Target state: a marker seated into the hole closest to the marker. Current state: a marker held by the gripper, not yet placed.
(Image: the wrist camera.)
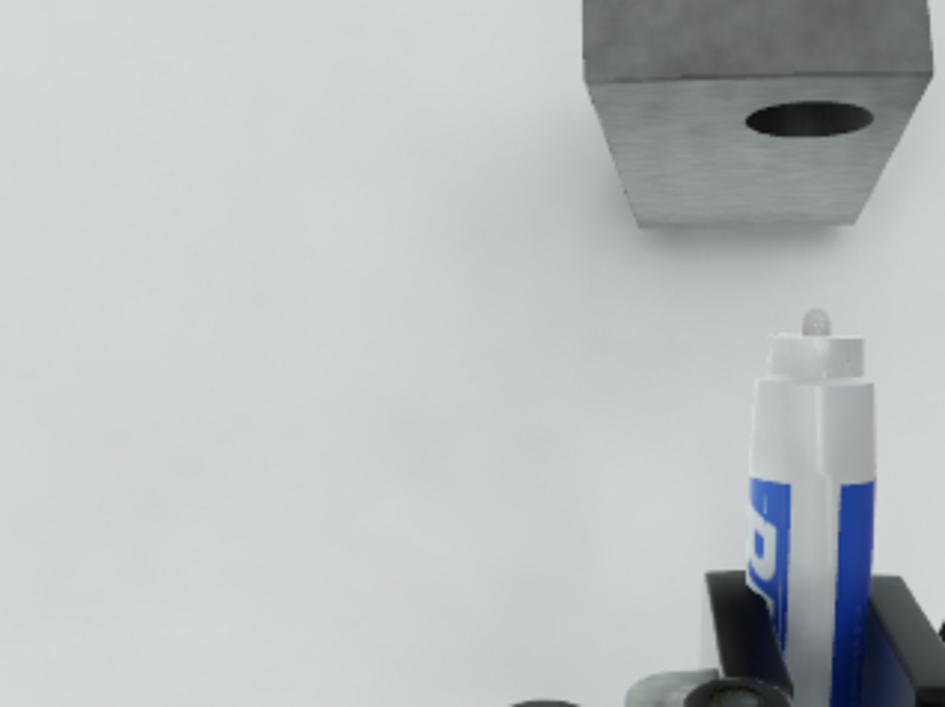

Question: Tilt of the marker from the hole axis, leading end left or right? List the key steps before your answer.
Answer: Leading end at [816, 307]
50 mm back along its center line: [805, 676]
If it were straight, that would be at [823, 689]
The difference has a component of 18.9 px left
At about 7.4 px/mm, that's 18.9 / 7.4 = 2.6 mm
Its tail end leans asin(2.6 / 50) = 3° that way, so its leading end points right
Answer: Right
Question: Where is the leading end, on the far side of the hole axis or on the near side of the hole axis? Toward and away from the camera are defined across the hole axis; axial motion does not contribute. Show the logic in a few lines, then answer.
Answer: Leading end at [816, 307], hole at [809, 120]
Gap along the axis ≈ 28.9 mm
Pushed straight in, it lands at [806, 96]
Its miss has a component of 24.1 px to the near side
Scale that way ≈ 2.08 px/mm
Offset = 24.1 / 2.08 = 11.6 mm
Answer: Near side
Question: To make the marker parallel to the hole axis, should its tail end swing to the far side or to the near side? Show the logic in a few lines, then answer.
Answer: If it were straight, the marker would be seen about 82° from end-on
It's seen about 91° from end-on
Its tail end leans 91 - 82 = 9° to the far side, so its leading end points to the near side
Answer: Near side
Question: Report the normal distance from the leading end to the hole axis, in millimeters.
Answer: 11.6
